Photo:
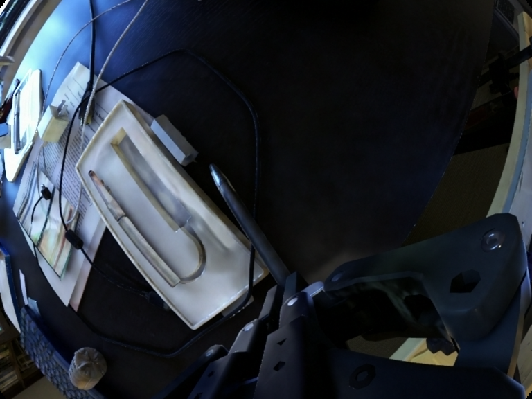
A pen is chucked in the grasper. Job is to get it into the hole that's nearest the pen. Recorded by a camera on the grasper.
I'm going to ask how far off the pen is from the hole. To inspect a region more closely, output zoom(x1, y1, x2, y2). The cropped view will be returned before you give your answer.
zoom(160, 110, 260, 210)
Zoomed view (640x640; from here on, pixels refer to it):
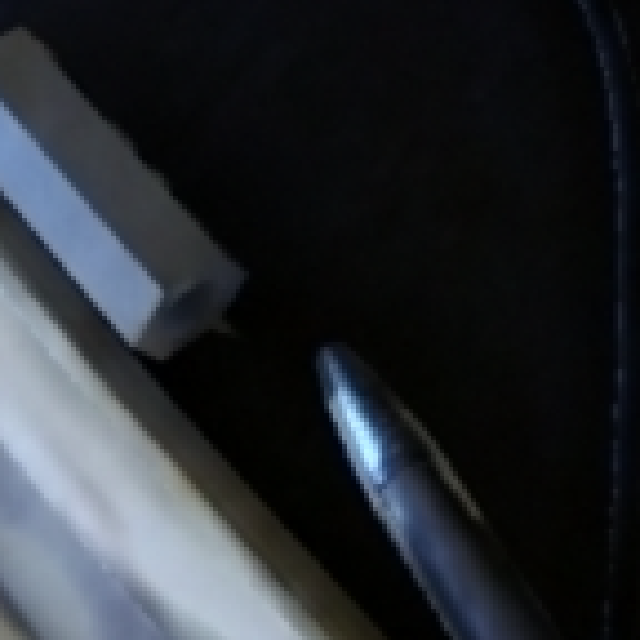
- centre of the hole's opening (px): (191, 309)
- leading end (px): (332, 355)
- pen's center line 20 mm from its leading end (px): (408, 479)
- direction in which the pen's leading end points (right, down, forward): [-0.53, -0.74, 0.41]
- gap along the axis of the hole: 16.0 mm
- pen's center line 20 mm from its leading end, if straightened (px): (447, 480)
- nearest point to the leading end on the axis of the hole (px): (276, 404)
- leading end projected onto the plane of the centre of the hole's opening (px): (247, 262)

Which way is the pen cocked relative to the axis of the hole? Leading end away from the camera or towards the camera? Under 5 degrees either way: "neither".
away

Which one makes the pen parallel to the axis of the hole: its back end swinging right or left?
right

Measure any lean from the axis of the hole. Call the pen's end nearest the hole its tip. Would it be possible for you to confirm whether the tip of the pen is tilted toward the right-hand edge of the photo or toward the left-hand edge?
It is tilted toward the right-hand edge.
